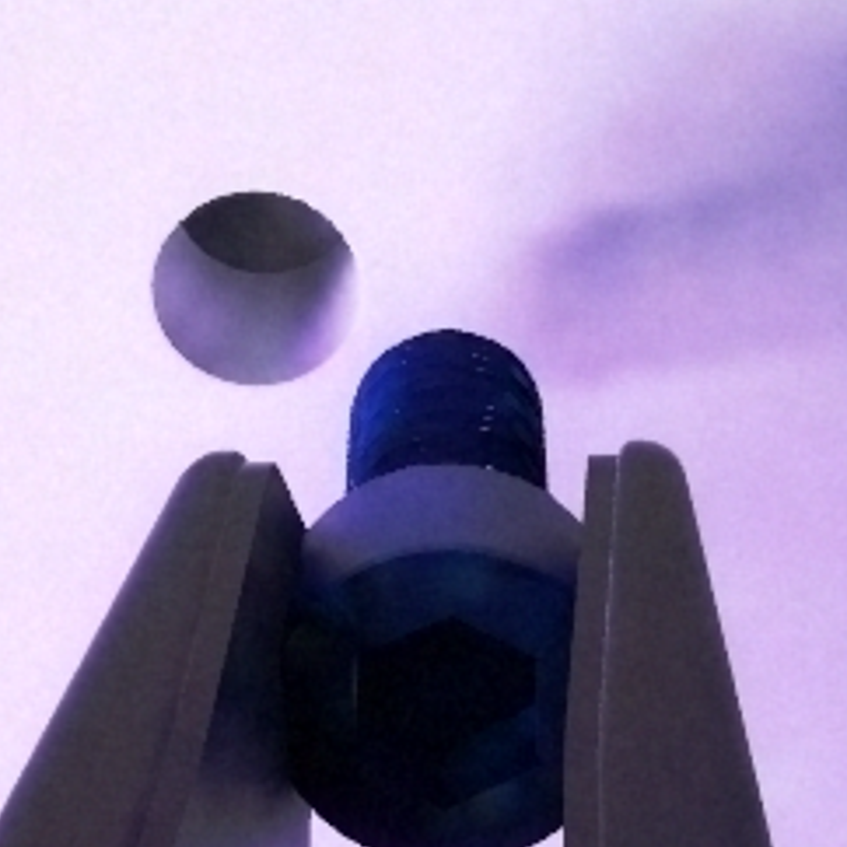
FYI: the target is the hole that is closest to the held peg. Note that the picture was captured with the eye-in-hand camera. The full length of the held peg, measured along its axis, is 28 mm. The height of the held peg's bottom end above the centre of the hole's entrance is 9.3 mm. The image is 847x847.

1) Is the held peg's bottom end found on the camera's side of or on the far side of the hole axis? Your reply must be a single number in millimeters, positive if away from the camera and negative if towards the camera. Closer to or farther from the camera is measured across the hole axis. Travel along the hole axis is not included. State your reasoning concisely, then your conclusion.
Leading end at (446, 414), hole at (256, 290)
Gap along the axis ≈ 9.3 mm
Pushed straight in, it lands at (442, 331)
Its miss has a component of 38.1 px away from the camera
Scale that way ≈ 21.42 px/mm
Offset = 38.1 / 21.42 = 1.8 mm
So: 1.8
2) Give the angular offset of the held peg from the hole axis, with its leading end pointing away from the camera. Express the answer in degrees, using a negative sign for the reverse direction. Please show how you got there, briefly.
If it were straight, the held peg would be seen about 23° from end-on
It's seen about 22° from end-on
Its back end leans 23 - 22 = 1° towards the camera, so its leading end points away from the camera
So: 1
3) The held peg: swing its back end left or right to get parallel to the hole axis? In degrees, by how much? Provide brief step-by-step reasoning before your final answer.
Leading end at (446, 414)
20 mm back along its center line: (447, 617)
If it were straight, that would be at (456, 629)
The difference has a component of 9.5 px left
At about 27.54 px/mm, that's 9.5 / 27.54 = 0.3 mm
Its back end leans asin(0.3 / 20) = 1° that way, so its leading end points right
So: Right, 1 degree
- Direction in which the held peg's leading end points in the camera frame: [0.00, -0.36, 0.93]
